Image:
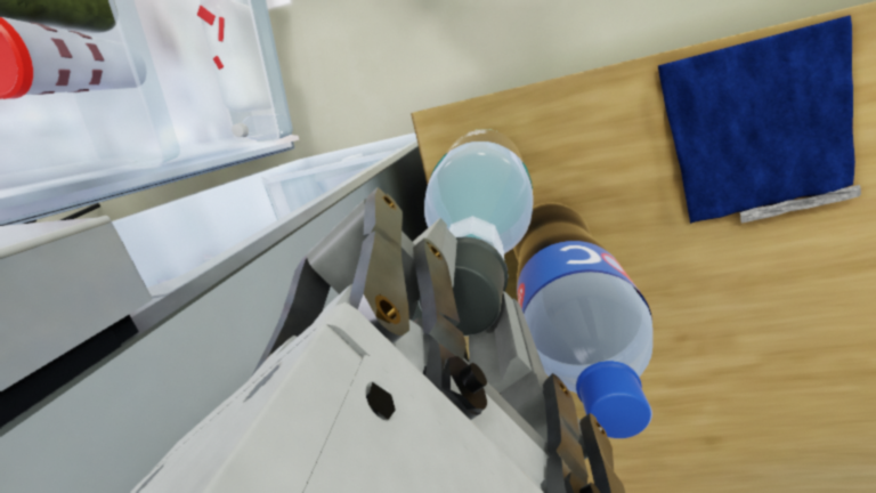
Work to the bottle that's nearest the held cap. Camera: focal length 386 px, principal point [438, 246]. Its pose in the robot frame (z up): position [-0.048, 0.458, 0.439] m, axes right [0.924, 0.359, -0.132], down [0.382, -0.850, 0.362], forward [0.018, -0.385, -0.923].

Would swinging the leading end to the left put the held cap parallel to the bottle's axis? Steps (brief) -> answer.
Leading end at [467, 274]
20 mm back along its center line: [459, 296]
If it were straight, that would be at [464, 294]
The difference has a component of 4.0 px to the left
At about 2.38 px/mm, that's 4.0 / 2.38 = 1.7 mm
Its rear end leans asin(1.7 / 20) = 5° that way, so its leading end points to the right
So: yes
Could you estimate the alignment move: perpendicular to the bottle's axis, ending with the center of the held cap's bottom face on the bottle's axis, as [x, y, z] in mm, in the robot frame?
[-0.4, 5.0, 0.0]
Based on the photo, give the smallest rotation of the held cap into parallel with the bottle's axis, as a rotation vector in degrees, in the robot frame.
[-4, 4, 0]
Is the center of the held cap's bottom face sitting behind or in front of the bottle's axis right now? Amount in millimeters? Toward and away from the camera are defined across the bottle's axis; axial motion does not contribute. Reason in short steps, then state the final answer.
Leading end at [467, 274], bottle at [470, 262]
Gap along the axis ≈ 3.0 mm
Pushed straight on, it lands at [467, 271]
Its miss has a component of 9.5 px away from the viewer
Scale that way ≈ 1.92 px/mm
Offset = 9.5 / 1.92 = 4.9 mm
So: 4.9 mm behind
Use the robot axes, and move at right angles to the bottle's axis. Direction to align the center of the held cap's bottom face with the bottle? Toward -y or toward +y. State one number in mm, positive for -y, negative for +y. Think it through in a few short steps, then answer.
Move to the right ≈ 0.9 mm, along [0.96, 0.27, 0.00]
Move away from the viewer ≈ -4.9 mm, along [0.27, -0.96, 0.00]
y: 0.9 × 0.27 + -4.9 × -0.96 = 4.9 mm
So: -4.9
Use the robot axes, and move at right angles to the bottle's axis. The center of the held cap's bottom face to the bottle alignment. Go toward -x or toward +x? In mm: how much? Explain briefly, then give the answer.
Move to the right ≈ 0.9 mm, along [0.96, 0.27, 0.00]
Move away from the viewer ≈ -4.9 mm, along [0.27, -0.96, 0.00]
x: 0.9 × 0.96 + -4.9 × 0.27 = -0.5 mm
So: 0.5 mm -x
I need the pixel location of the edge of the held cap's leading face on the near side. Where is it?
[472, 237]
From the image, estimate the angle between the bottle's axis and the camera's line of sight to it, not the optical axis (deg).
24
